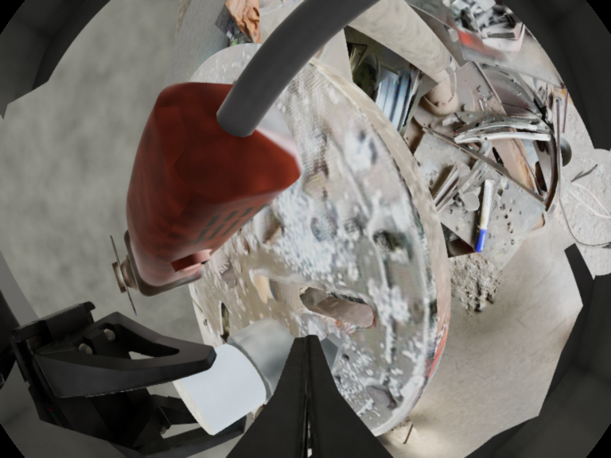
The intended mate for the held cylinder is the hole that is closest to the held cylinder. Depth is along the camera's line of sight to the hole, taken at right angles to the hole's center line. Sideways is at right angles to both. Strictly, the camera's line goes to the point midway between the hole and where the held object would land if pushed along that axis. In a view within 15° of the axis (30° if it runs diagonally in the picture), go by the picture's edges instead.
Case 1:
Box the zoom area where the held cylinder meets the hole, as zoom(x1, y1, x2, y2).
zoom(160, 308, 310, 458)
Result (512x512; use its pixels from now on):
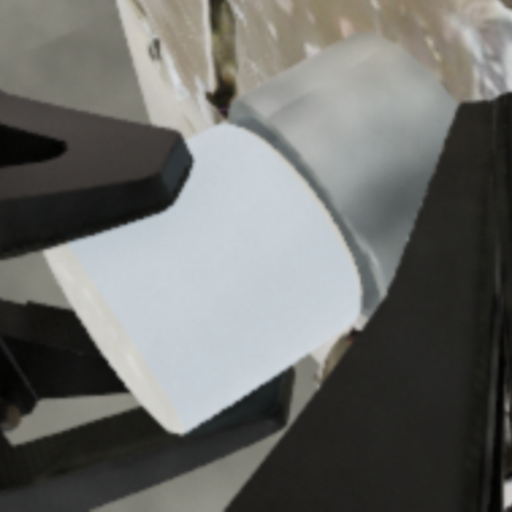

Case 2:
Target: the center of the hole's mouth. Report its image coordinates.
(303, 215)

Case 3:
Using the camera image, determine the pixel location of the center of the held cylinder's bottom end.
(287, 222)

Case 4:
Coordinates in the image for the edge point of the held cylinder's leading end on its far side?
(257, 240)

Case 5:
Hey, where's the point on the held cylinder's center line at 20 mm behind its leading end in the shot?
(172, 289)

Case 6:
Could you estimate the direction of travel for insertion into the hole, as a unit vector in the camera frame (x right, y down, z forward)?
[0.71, -0.28, 0.65]

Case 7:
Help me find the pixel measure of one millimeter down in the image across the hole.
6.8

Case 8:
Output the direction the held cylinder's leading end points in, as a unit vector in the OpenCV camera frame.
[0.65, -0.19, 0.73]

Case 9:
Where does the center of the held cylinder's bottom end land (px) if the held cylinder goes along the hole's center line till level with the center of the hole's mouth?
(302, 212)

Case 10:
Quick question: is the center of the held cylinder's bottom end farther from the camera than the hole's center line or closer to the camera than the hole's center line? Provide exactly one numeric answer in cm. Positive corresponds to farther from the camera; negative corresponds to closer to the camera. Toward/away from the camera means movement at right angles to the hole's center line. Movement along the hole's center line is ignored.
-0.05

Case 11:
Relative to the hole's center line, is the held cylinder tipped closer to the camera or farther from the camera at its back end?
Closer

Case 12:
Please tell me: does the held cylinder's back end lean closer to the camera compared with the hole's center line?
Yes
